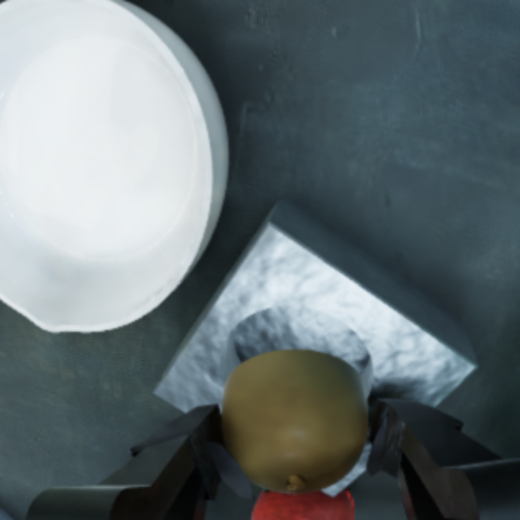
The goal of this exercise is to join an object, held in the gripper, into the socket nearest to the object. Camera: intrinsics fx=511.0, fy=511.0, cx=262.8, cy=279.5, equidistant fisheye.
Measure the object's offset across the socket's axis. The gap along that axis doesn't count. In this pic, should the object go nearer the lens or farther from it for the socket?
Nearer

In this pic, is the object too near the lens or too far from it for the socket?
Too far

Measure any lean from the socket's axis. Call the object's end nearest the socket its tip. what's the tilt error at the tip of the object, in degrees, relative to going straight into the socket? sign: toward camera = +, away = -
+14.7°

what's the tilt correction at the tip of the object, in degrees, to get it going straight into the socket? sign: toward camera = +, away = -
-14.7°

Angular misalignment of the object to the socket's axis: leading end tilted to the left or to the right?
left

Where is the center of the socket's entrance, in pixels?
[294, 374]

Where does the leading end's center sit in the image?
[293, 394]

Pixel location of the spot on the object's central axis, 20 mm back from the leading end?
[295, 446]

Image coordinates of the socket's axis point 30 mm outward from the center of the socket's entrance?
[283, 433]

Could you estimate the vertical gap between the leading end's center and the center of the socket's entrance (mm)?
7.1

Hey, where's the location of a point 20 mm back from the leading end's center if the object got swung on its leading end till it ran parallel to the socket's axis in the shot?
[285, 434]

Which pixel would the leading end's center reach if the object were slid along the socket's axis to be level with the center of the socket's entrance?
[295, 381]
